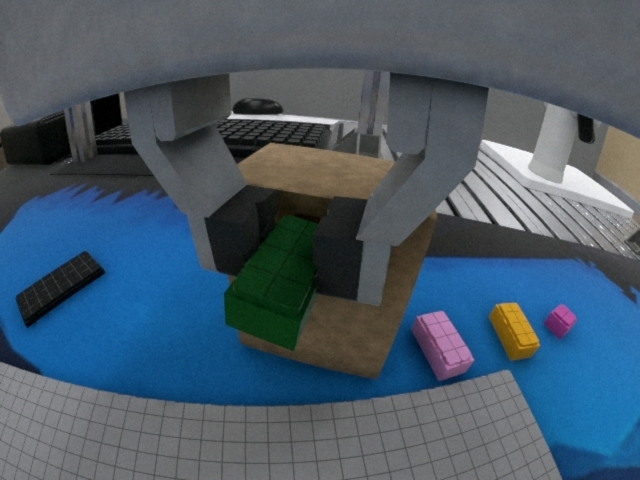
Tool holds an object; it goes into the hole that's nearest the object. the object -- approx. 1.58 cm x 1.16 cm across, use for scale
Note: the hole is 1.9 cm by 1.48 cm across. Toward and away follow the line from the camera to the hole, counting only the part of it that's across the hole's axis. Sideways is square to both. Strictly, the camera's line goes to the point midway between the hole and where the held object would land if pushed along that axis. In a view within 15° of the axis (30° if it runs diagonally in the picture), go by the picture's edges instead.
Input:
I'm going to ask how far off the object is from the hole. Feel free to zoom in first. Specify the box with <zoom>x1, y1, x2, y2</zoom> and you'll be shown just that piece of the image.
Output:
<zoom>250, 150, 450, 350</zoom>
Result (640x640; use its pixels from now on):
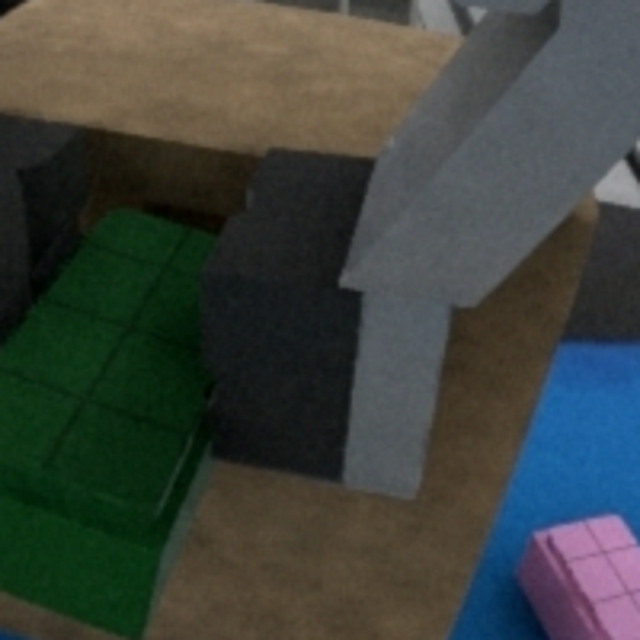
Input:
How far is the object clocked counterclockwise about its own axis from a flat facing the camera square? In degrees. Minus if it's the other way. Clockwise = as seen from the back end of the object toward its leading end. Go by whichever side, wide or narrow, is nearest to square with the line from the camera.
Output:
15
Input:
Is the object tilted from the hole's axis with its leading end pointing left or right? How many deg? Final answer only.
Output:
1° right
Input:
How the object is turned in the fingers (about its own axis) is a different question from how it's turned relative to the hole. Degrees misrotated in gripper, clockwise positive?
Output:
+11°
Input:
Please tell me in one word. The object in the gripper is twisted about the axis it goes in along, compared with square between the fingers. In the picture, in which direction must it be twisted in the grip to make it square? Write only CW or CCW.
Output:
CCW
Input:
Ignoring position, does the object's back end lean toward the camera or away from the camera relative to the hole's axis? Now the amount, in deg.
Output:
0°
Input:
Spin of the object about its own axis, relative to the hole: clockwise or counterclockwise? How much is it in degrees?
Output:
7° clockwise
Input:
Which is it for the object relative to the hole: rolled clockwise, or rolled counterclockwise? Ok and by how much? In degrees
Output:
7° clockwise
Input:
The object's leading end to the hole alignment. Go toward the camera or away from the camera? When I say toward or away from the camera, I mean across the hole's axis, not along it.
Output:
away
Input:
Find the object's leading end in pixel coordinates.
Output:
[184, 276]
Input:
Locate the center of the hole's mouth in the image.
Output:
[177, 279]
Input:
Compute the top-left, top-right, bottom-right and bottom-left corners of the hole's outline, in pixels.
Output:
[78, 188], [290, 228], [272, 366], [79, 324]
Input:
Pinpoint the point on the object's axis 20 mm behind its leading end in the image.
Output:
[99, 425]
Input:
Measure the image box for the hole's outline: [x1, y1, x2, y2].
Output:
[78, 188, 290, 366]
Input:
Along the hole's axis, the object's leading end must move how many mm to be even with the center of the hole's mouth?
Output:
3.2 mm
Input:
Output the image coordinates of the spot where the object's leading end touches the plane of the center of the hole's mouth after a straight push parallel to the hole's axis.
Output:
[195, 257]
